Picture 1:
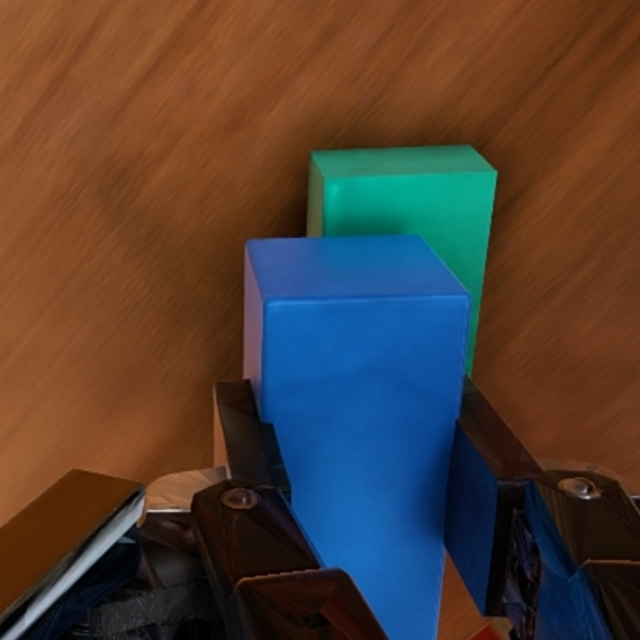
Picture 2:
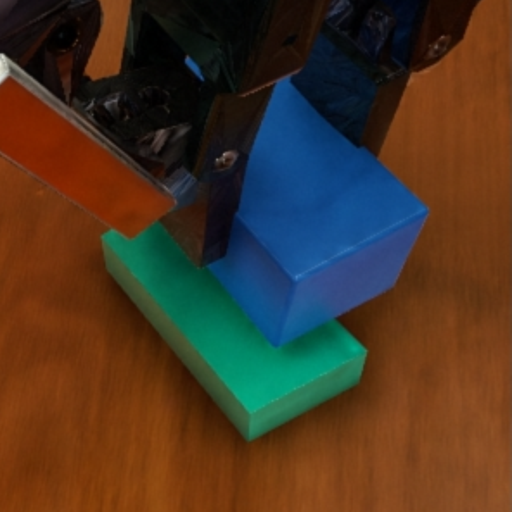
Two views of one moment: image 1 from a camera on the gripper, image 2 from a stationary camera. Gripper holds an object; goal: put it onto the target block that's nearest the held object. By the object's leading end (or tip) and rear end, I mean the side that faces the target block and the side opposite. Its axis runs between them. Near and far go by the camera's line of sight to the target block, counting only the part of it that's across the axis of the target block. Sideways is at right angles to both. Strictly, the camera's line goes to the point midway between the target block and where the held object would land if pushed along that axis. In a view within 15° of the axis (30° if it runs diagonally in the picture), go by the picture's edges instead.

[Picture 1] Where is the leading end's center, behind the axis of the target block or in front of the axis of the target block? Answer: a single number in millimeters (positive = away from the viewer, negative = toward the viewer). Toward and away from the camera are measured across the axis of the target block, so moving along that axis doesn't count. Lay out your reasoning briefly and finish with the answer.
Picture 1: leading end at (325, 399), target block at (396, 340)
Picture 2: leading end at (250, 224), target block at (222, 287)
Let g be the gap along the axis, d the offset away from picture 1's camera, and s the offset to the right in picture 1
s ≈ -15.2 mm
In picture 1 it looks 3.9 mm out along the axis: 0.52 g + 0.85 d + 0.07 s = 3.9
In picture 2 it looks 5.8 mm across the axis (right is positive): -0.85 d - 0.53 s = 5.8
Solving: g = 5.2 mm, d = 2.7 mm
=> 2.7

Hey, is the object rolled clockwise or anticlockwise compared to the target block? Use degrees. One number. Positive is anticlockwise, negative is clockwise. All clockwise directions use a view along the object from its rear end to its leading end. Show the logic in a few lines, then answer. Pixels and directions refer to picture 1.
Across its leading end, its midline runs from (242, 401) to (408, 397)
Matched to the target block, that would run from (242, 402) to (408, 396)
So it's rolled about 1° clockwise
=> -1

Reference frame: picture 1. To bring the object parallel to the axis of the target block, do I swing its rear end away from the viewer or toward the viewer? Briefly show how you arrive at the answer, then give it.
Leading end at (325, 399)
20 mm back along its center line: (347, 454)
If it were straight, that would be at (347, 465)
The difference has a component of 10.1 px toward the viewer
At about 5.21 px/mm, that's 10.1 / 5.21 = 1.9 mm
Its rear end leans asin(1.9 / 20) = 5° that way, so its leading end points away from the viewer
=> away
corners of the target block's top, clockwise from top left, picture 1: (323, 177), (499, 170), (458, 479), (308, 485)
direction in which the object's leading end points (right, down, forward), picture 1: [-0.01, -0.38, 0.93]
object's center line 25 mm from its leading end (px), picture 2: (264, 157)
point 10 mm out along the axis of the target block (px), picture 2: (223, 262)
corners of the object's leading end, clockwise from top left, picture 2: (126, 169), (230, 114), (395, 288), (274, 350)
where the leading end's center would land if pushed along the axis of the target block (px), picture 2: (250, 238)
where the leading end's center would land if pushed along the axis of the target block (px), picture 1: (320, 384)
